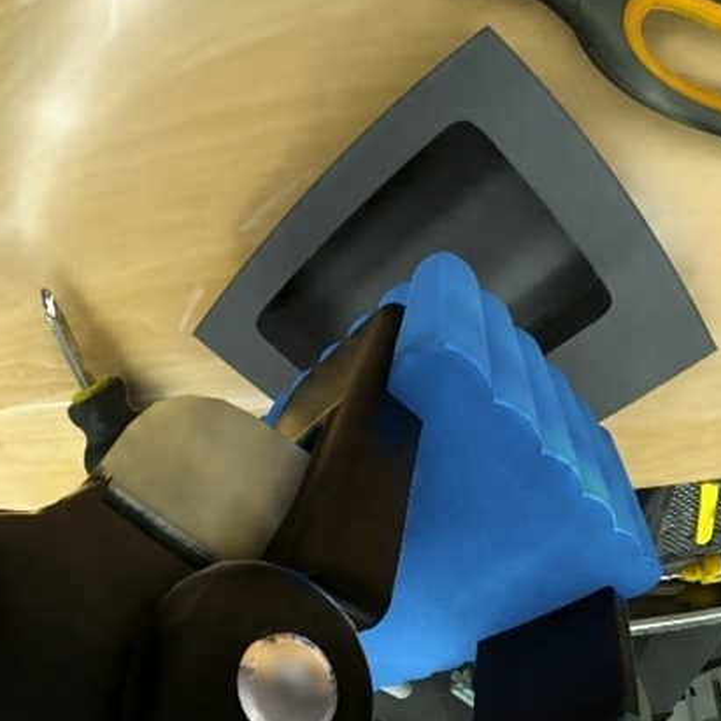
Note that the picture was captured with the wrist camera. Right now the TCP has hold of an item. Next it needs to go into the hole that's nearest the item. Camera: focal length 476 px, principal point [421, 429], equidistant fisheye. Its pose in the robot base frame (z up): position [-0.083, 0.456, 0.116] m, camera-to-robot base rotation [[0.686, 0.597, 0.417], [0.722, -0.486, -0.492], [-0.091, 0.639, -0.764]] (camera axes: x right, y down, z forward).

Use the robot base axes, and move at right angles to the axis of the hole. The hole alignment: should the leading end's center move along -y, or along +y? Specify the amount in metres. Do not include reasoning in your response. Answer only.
+y, 0.0104 m

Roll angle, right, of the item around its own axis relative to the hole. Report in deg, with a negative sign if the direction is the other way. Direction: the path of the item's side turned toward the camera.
0

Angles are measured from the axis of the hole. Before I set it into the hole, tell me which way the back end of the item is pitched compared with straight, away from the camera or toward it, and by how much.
Toward the camera by 2°

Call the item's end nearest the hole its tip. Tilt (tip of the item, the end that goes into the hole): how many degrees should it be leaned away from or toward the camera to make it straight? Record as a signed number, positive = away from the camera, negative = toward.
-2°

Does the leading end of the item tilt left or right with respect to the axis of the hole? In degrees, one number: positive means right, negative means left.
-1

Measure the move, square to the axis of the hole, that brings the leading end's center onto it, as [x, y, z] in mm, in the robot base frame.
[-8.9, 10.4, 0.0]

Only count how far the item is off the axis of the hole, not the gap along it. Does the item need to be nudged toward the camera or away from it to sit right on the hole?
Toward it

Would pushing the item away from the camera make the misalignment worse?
Yes

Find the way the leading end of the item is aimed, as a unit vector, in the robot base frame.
[0.01, -0.05, -1.00]

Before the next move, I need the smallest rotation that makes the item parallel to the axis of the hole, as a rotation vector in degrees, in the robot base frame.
[3, 0, 0]

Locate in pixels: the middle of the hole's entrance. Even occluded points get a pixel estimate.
[424, 312]

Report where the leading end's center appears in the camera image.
[400, 459]

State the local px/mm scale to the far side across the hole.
4.3

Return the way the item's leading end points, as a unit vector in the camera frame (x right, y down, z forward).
[0.06, -0.61, 0.79]
